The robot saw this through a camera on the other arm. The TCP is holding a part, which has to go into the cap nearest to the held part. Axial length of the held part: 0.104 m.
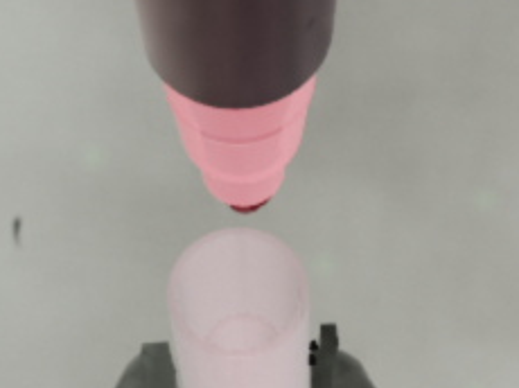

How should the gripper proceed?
Tilt the part's tail end 3° away from the camera, pivoting on its leading end. Then push it straight in.
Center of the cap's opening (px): [237, 291]
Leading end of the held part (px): [248, 202]
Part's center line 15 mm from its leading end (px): [244, 113]
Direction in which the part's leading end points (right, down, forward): [0.03, 0.40, 0.92]
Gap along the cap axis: 16 mm
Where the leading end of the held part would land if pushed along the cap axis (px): [253, 284]
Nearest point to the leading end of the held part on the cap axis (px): [230, 210]
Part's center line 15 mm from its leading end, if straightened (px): [242, 102]
